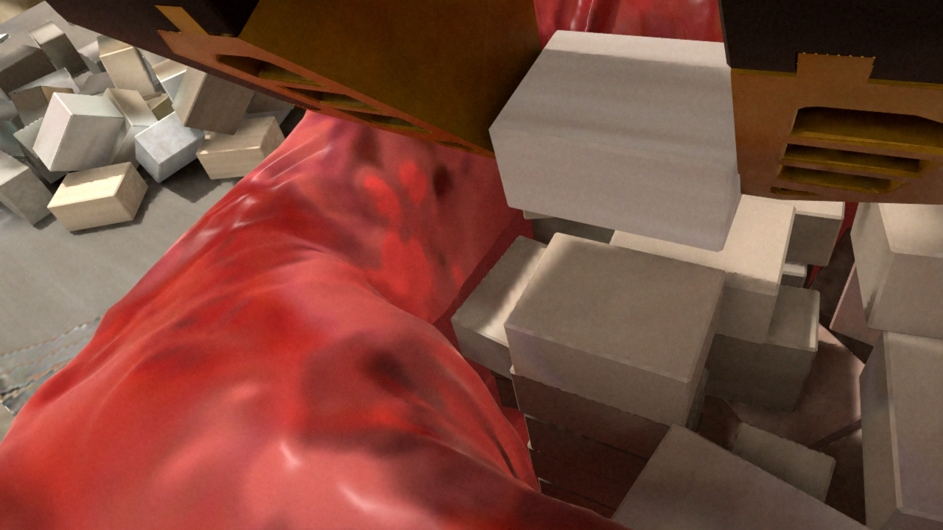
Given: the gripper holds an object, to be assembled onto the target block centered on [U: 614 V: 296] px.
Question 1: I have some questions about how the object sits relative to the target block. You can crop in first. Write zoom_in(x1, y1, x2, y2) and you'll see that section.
zoom_in(350, 30, 840, 520)
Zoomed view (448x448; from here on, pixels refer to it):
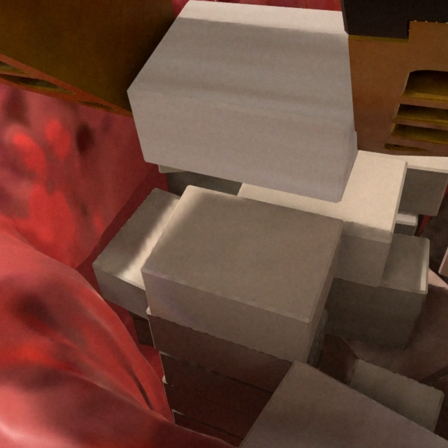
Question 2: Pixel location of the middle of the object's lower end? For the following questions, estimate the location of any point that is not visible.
(259, 130)
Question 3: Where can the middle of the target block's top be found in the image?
(241, 243)
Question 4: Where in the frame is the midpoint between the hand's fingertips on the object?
(260, 97)
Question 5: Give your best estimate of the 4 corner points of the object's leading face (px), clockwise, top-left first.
(197, 72), (378, 97), (339, 206), (143, 163)
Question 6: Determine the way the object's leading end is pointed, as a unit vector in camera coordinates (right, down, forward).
[0.22, 0.62, 0.75]
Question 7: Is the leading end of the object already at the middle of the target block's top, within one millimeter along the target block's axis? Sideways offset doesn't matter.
No
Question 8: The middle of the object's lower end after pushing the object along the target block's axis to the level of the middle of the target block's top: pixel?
(257, 219)
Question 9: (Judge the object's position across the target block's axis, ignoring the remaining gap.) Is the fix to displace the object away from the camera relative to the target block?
No
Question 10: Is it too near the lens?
No
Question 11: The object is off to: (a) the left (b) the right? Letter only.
b
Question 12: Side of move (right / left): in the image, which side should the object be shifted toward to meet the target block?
Left
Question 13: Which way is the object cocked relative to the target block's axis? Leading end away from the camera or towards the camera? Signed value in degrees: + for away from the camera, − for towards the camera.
4
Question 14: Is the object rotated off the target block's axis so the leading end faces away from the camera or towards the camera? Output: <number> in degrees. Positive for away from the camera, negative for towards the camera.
4
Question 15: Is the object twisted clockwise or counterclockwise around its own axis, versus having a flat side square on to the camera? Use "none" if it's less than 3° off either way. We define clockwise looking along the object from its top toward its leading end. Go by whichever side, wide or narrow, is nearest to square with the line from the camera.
Clockwise
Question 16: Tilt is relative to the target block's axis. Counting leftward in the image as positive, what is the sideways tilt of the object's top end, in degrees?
2°
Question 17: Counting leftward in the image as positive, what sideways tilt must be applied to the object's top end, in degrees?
-2°
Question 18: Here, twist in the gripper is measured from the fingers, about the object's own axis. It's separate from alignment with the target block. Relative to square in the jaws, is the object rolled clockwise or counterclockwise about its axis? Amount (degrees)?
Clockwise, 1°
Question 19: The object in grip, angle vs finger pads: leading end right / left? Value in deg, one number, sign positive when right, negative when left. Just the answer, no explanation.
0
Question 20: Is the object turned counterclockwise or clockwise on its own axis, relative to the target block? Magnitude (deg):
Clockwise, 1°
